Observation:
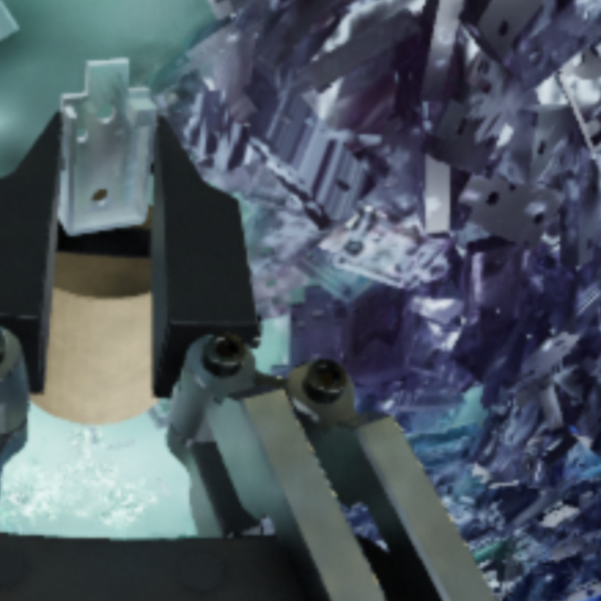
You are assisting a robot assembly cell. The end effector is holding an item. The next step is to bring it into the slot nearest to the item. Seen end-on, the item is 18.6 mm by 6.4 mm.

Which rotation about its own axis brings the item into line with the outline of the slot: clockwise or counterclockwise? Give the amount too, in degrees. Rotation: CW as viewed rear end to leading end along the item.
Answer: 20° clockwise

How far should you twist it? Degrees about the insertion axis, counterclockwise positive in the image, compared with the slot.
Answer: -20

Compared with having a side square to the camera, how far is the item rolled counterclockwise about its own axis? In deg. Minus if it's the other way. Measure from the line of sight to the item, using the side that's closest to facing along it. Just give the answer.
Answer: 21

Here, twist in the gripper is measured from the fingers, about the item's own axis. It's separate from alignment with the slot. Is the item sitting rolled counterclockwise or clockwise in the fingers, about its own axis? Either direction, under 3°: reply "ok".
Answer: Counterclockwise

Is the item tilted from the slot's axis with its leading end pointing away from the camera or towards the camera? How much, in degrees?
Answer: 2° away

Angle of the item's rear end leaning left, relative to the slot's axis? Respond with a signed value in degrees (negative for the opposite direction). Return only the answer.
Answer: 1
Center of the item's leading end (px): x=102, y=221
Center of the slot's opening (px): x=102, y=240
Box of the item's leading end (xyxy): [58, 207, 145, 236]
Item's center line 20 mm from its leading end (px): x=107, y=144
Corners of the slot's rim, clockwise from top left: x=55, y=224, x=150, y=231, x=151, y=257, x=52, y=249
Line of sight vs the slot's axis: 54°
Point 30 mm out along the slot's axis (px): x=112, y=123

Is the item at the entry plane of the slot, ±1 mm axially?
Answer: No
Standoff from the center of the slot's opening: 6.0 mm
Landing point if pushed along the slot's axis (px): x=100, y=242
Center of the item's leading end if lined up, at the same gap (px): x=104, y=219
